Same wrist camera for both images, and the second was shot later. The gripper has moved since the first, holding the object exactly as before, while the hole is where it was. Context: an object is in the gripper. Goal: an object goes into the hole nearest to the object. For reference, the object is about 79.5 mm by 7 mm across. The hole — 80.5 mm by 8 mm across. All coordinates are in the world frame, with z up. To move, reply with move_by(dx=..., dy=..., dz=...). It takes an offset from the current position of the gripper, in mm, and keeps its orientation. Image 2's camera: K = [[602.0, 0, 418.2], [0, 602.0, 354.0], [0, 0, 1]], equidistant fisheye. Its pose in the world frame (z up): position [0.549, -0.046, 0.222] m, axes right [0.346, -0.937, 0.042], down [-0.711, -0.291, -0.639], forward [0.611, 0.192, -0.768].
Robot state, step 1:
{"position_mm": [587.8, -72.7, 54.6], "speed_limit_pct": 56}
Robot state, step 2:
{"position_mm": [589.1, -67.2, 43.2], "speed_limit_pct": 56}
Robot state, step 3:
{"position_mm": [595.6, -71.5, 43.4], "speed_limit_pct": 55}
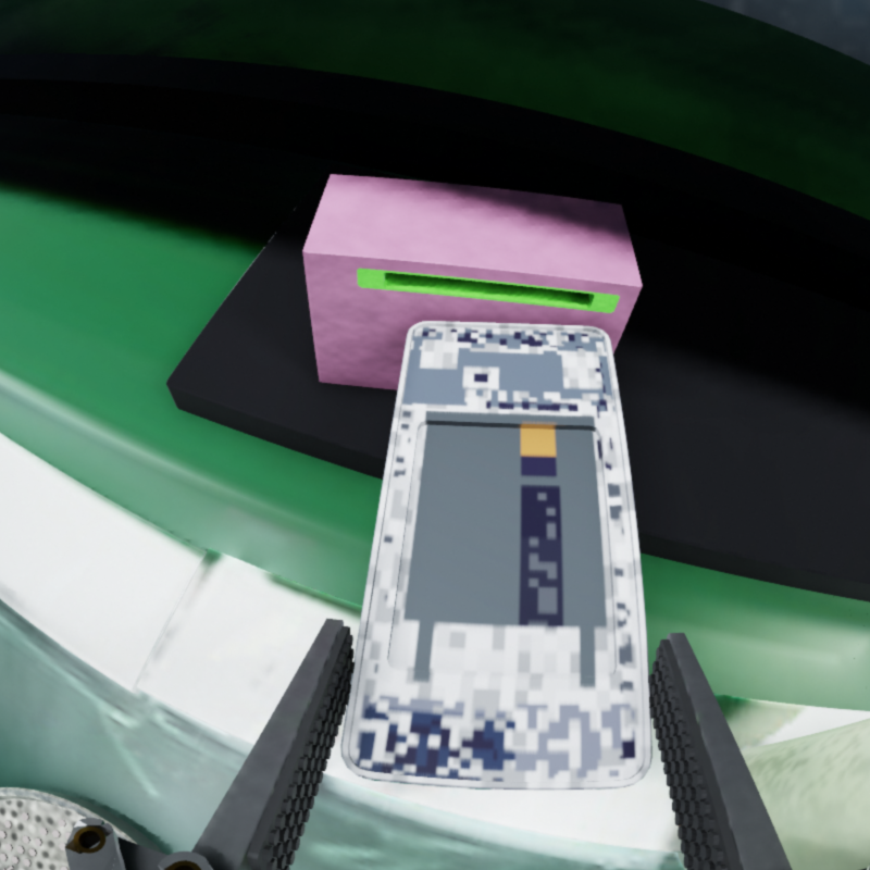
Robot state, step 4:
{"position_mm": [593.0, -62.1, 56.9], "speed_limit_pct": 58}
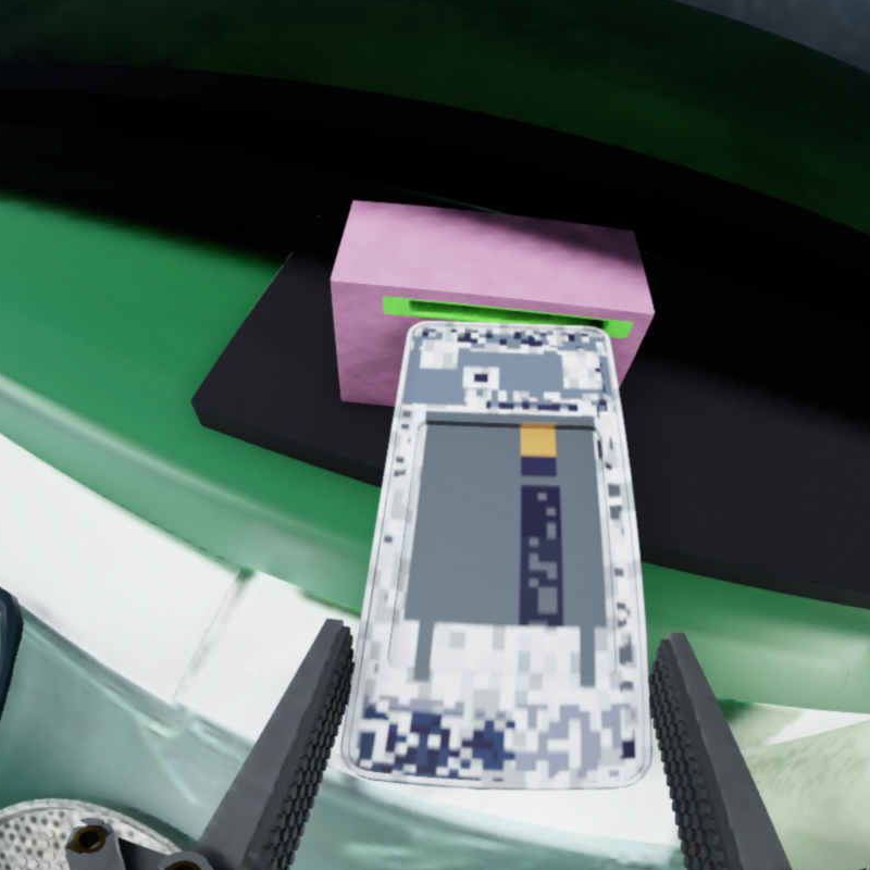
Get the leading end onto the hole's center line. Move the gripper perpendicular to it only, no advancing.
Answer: move_by(dx=-0.1, dy=0.4, dz=3.9)

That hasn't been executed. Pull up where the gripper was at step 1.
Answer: [587.8, -72.7, 54.6]
